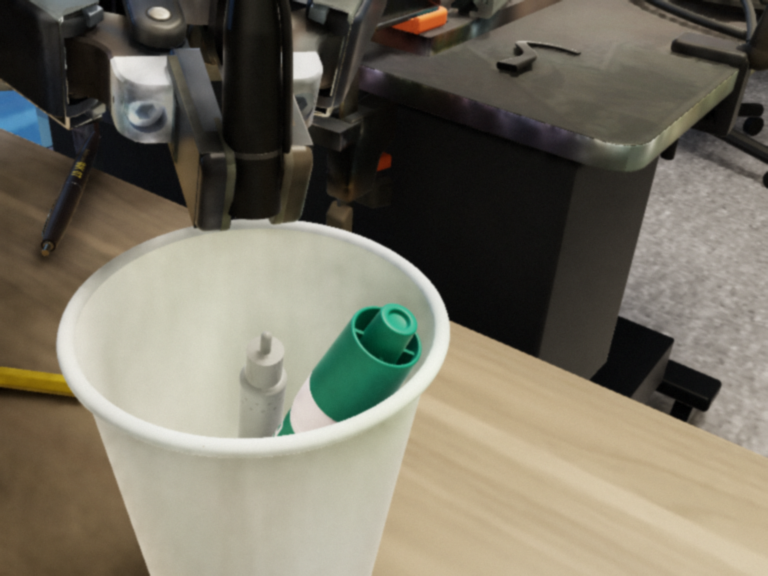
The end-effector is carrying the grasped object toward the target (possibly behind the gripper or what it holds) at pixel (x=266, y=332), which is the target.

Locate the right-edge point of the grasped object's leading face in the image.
(281, 208)

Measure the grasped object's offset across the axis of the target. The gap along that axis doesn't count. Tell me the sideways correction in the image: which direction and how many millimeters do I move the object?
Right, 2.6 mm

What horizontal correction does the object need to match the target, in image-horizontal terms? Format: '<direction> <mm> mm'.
right 2.6 mm

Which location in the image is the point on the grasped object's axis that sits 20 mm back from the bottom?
(252, 116)

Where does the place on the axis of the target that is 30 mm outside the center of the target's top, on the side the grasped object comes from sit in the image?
(264, 219)

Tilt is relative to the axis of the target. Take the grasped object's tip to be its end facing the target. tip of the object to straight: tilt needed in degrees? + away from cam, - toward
+4.5°

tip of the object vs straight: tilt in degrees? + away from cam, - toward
-4.5°

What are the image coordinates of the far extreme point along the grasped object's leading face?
(252, 196)

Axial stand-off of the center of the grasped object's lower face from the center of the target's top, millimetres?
32.5 mm

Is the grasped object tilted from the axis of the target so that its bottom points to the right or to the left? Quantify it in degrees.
1.3 degrees left

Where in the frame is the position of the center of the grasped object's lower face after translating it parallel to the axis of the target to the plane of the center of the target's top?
(255, 331)

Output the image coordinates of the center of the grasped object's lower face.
(252, 207)
